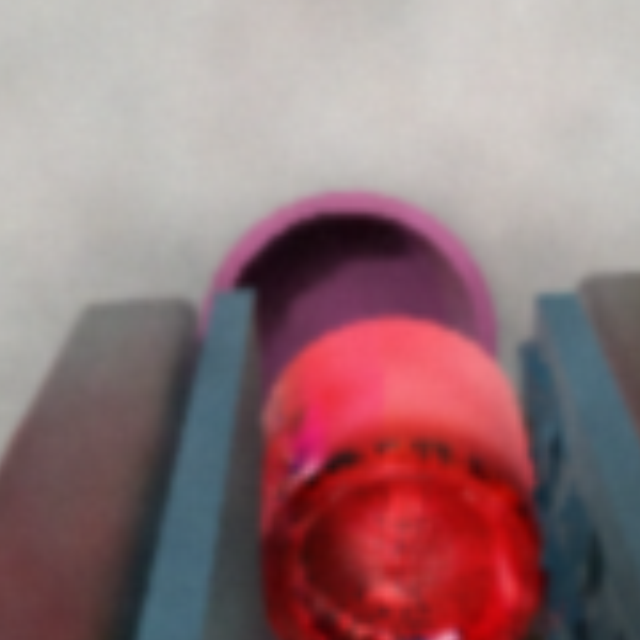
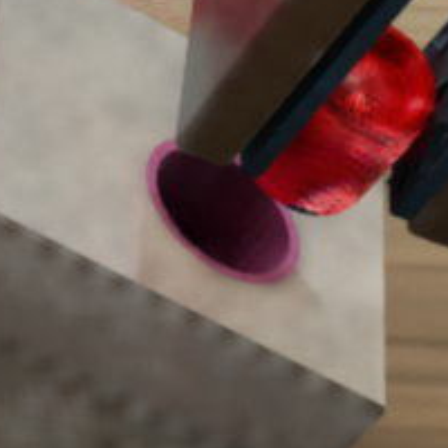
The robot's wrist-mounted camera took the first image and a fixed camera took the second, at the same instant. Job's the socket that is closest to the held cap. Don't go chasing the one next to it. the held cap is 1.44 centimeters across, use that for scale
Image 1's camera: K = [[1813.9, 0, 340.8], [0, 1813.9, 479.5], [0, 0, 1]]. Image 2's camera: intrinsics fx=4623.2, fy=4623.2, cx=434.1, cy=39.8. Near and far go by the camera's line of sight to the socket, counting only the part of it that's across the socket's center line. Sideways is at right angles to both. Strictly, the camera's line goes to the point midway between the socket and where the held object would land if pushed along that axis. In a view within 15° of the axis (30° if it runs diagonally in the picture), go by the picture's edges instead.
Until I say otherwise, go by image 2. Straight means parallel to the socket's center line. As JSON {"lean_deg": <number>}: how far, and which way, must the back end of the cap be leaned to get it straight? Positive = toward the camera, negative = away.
{"lean_deg": -17.8}
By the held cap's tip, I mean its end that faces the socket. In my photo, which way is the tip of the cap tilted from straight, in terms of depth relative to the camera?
Away from the camera
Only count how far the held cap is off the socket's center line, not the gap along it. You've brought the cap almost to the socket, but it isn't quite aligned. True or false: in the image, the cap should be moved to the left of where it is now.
True
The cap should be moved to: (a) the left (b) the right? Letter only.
a
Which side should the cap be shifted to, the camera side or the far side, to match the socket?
The far side, 4 mm.
